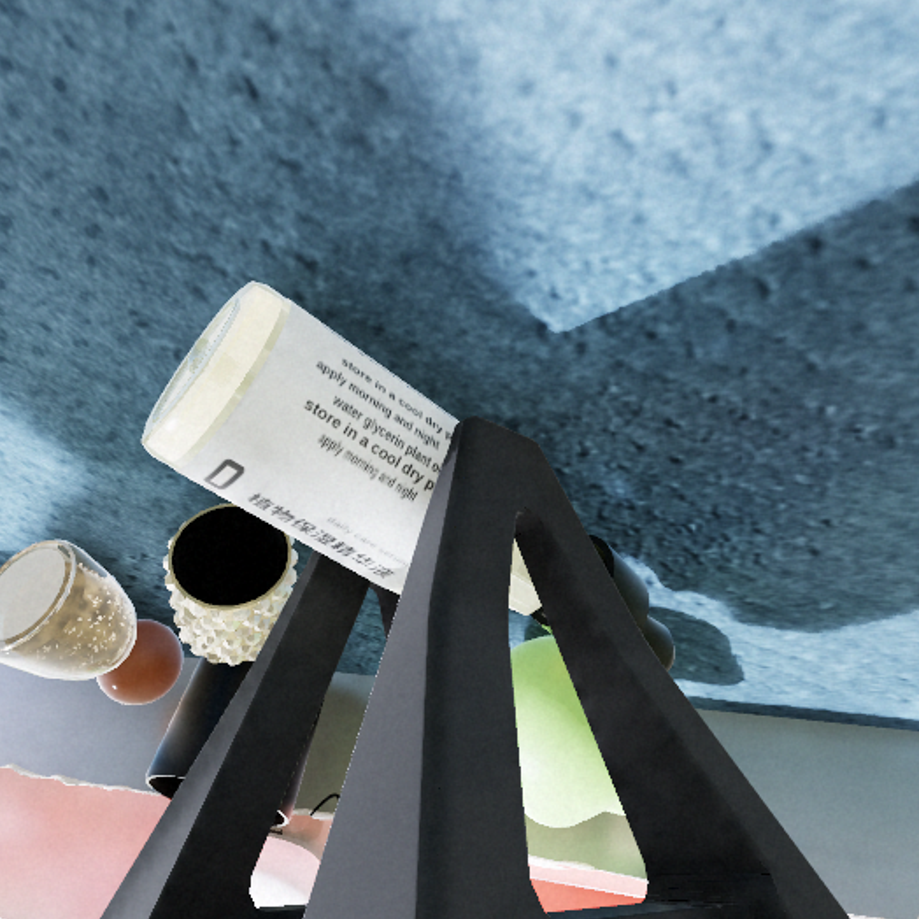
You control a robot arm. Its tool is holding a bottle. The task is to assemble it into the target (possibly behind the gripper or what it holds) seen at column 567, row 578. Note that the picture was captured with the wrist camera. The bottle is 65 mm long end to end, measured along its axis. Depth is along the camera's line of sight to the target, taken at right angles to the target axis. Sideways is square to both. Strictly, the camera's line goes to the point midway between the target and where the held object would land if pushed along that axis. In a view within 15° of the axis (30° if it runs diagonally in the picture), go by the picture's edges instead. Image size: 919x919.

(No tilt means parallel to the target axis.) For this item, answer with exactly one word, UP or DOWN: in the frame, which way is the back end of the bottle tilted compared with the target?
DOWN
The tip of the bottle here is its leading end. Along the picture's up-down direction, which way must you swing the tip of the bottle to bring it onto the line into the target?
Downward
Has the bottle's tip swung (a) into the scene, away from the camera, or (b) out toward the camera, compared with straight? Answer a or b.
b
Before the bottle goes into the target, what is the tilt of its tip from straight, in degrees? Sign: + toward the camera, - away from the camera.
+5°
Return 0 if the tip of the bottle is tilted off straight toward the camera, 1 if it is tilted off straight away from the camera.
0
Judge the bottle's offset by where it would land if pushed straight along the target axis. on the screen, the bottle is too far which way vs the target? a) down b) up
a
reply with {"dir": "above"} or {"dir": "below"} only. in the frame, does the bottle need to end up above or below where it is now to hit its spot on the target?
{"dir": "above"}
